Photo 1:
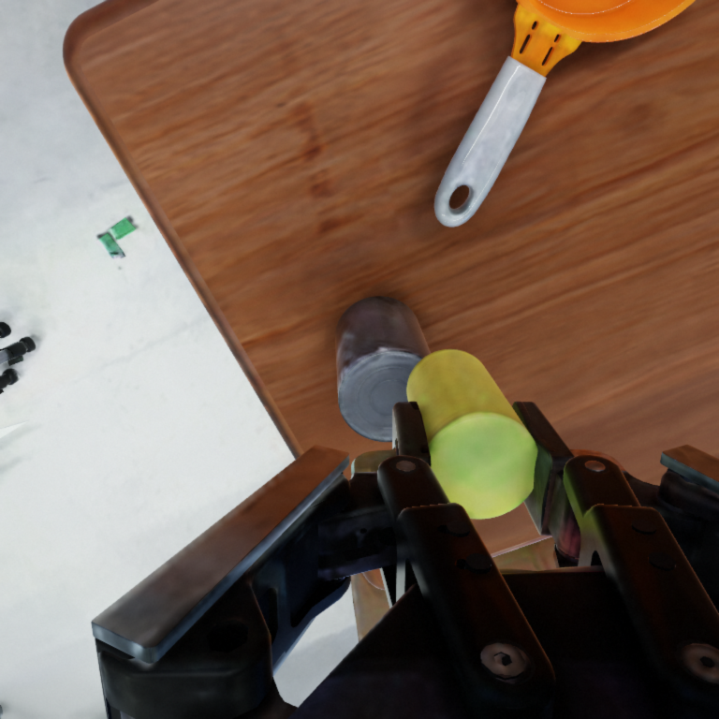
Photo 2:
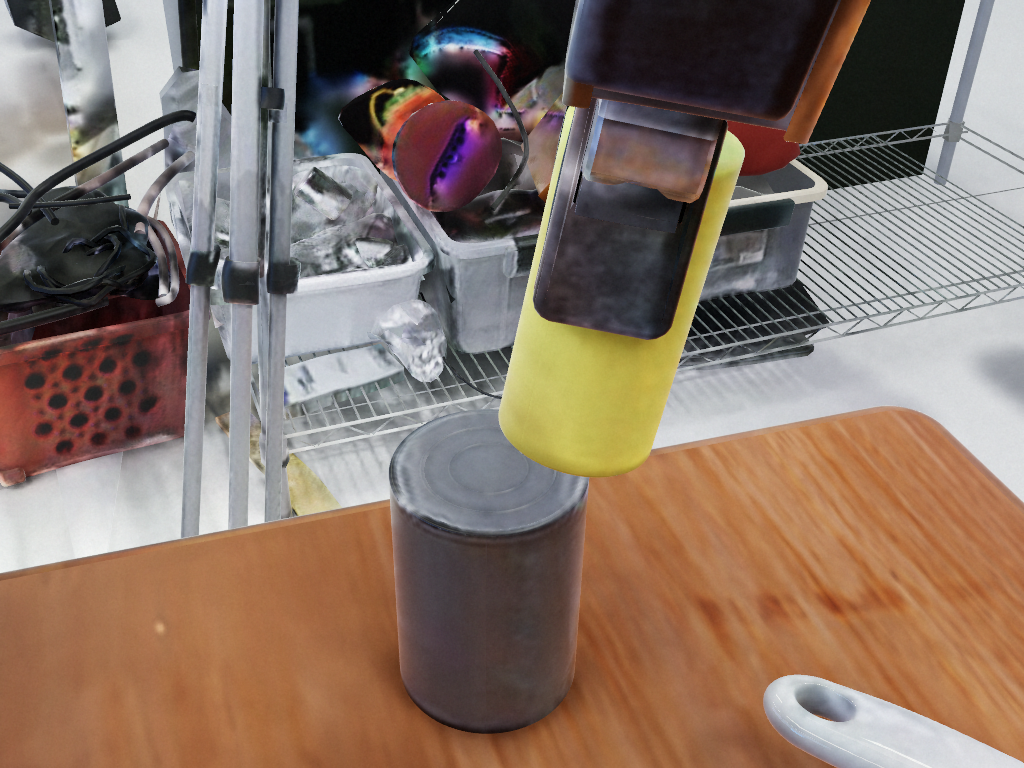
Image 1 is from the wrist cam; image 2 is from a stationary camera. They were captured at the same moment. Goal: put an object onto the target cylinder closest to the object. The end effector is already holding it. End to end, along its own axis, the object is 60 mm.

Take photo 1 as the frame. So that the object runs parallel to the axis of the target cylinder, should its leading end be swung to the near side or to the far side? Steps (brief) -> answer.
If it were straight, the object would be seen about 32° from end-on
It's seen about 22° from end-on
Its rear end leans 32 - 22 = 10° to the near side, so its leading end points to the far side
=> near side
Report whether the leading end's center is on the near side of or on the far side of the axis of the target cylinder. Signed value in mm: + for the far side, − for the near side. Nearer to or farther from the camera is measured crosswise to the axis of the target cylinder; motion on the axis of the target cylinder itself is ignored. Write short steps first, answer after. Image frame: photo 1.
Photo 1: leading end at (448, 388), target cylinder at (391, 398)
Photo 2: leading end at (574, 431), target cylinder at (489, 467)
Let g be the gap along the axis, d the offset away from photo 1's camera, and s the offset to the right in photo 1
s ≈ 21.6 mm
In photo 1 it looks 0.6 mm out along the axis: 0.52 g + 0.85 d - 0.08 s = 0.6
In photo 2 it looks 6.9 mm out along the axis: 0.78 g - 0.12 d - 0.62 s = 6.9
Solving: g = 24.2 mm, d = -12.0 mm
=> -12.0
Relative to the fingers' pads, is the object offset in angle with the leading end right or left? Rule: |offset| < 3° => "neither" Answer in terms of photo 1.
neither
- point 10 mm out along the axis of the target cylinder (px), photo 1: (394, 411)
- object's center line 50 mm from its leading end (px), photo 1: (474, 451)
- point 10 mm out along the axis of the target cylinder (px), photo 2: (489, 429)
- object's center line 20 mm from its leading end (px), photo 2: (598, 341)
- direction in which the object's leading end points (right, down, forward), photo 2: [-0.19, 0.83, 0.52]
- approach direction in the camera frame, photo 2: [-0.02, 0.82, 0.57]
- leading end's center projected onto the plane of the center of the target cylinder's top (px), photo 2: (568, 526)
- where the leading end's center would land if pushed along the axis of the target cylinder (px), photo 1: (435, 358)
